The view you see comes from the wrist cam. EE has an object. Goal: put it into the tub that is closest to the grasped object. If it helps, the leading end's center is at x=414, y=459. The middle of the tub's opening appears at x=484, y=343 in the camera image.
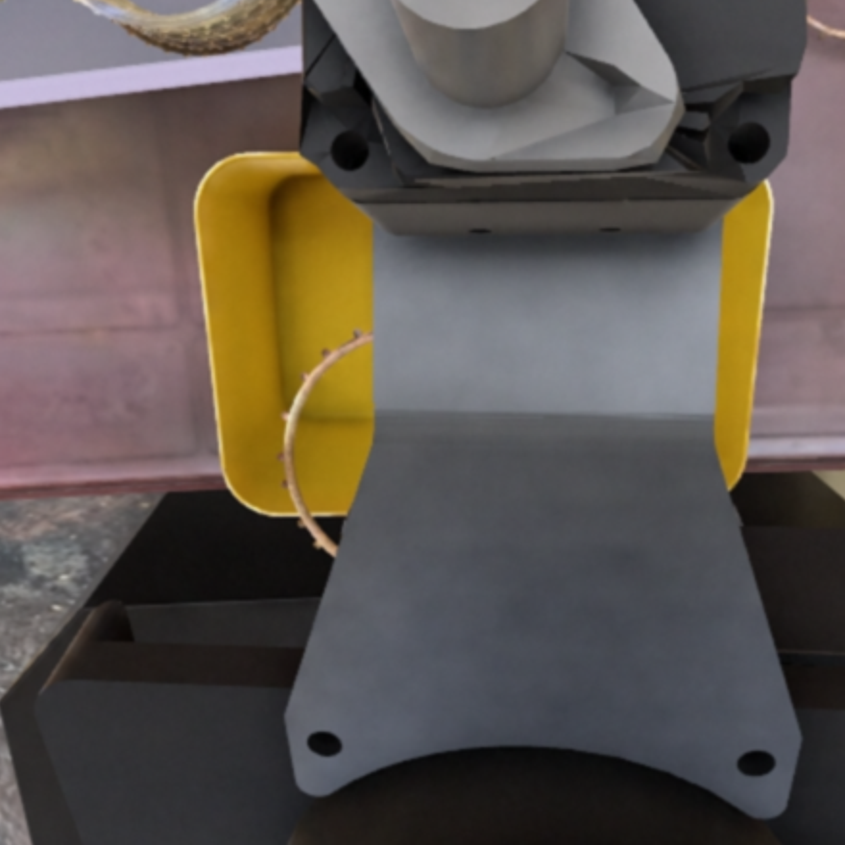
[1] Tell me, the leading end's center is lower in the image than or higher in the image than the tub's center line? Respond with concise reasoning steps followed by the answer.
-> Leading end at x=414, y=459, tub at x=484, y=343
Gap along the axis ≈ 29.2 mm
Pushed straight in, it lands at x=415, y=420
Its miss has a component of 76.5 px toward the bottom of the picture
Scale that way ≈ 4.21 px/mm
Offset = 76.5 / 4.21 = 18.2 mm
=> Lower
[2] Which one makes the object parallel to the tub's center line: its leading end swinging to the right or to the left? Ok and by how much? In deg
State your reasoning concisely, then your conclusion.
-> Leading end at x=414, y=459
10 mm back along its center line: x=406, y=469
If it were straight, that would be at x=414, y=475
The difference has a component of 8.0 px to the left
At about 5.07 px/mm, that's 8.0 / 5.07 = 1.6 mm
Its rear end leans asin(1.6 / 10) = 9° that way, so its leading end points to the right
=> Left, 9°
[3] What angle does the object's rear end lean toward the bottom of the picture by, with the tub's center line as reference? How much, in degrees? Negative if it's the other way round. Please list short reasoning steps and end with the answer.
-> Leading end at x=414, y=459
10 mm back along its center line: x=406, y=469
If it were straight, that would be at x=414, y=475
The difference has a component of 5.6 px toward the top of the picture
At about 4.8 px/mm, that's 5.6 / 4.8 = 1.2 mm
Its rear end leans asin(1.2 / 10) = 7° that way, so its leading end points toward the bottom of the picture
=> -7
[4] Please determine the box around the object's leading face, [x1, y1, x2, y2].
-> [280, 318, 554, 590]
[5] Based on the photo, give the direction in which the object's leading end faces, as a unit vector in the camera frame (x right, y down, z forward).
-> [0.13, -0.24, 0.96]
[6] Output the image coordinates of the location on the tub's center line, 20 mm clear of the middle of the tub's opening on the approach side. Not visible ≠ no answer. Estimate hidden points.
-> x=490, y=362
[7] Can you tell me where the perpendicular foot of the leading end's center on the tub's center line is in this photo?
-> x=493, y=372
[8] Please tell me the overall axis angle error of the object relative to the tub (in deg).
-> 11°
